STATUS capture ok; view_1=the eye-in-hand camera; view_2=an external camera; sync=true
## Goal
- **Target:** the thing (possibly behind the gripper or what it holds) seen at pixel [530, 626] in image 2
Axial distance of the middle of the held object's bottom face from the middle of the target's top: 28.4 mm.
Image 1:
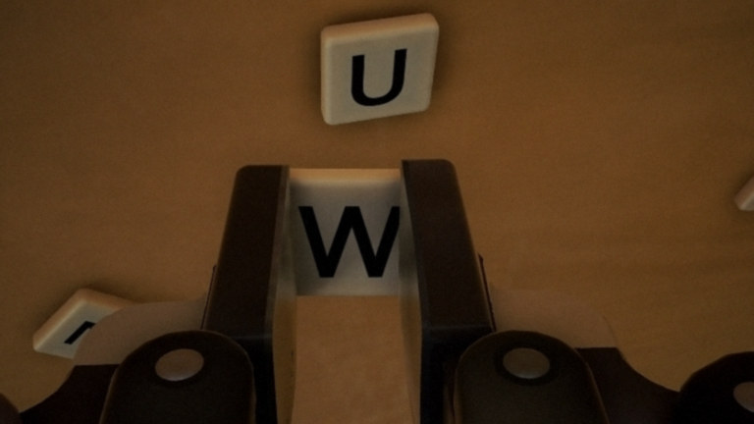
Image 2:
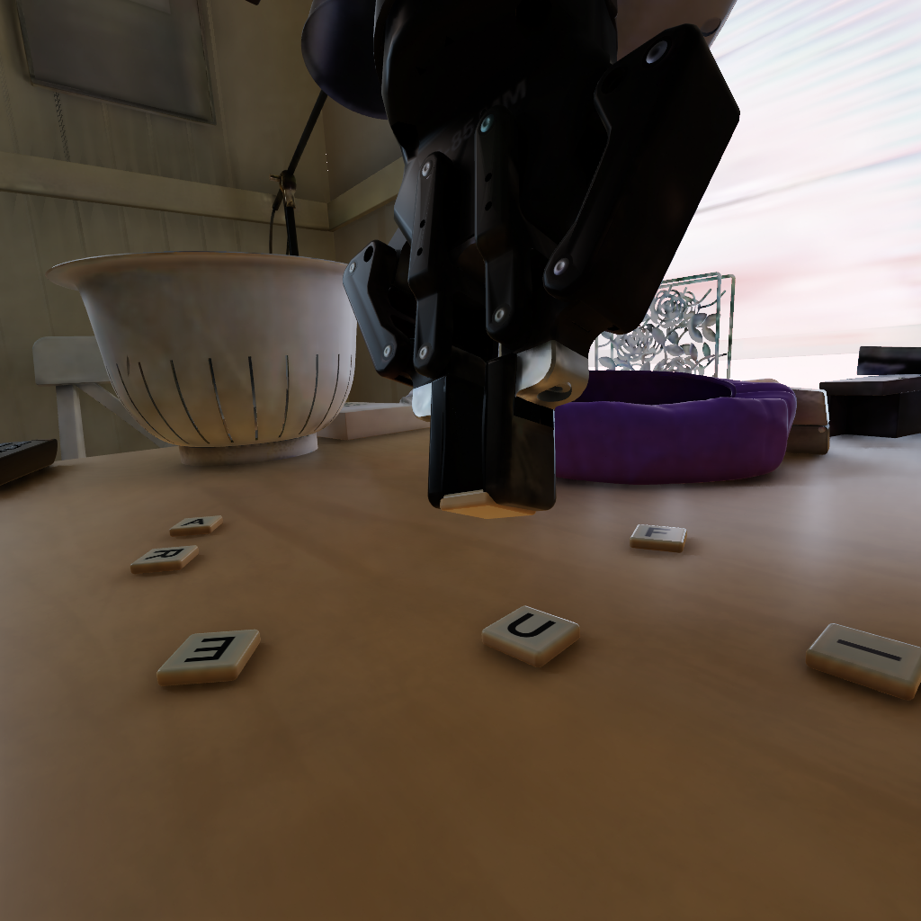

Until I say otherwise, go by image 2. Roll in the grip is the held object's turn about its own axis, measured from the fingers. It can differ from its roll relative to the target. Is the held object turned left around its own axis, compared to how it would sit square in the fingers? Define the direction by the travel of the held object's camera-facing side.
Yes
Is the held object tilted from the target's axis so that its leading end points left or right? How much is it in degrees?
4 degrees left
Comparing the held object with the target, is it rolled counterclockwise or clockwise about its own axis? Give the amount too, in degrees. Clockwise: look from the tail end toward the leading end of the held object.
2 degrees clockwise
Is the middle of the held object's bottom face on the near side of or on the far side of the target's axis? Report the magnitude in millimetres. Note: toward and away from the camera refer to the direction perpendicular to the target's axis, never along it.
8 mm to the far side
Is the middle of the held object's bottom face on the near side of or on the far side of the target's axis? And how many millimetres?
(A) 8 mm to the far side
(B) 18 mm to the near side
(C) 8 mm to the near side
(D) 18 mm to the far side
A
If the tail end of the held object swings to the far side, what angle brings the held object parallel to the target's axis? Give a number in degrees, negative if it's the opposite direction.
-25
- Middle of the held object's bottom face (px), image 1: (348, 226)
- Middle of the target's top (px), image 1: (381, 78)
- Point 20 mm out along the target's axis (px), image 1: (416, 166)
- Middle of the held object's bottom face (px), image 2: (487, 512)
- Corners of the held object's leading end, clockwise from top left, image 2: (437, 510), (488, 504), (538, 515), (486, 519)
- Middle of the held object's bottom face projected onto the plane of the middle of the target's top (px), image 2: (492, 613)
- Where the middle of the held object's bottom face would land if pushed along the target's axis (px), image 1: (306, 92)
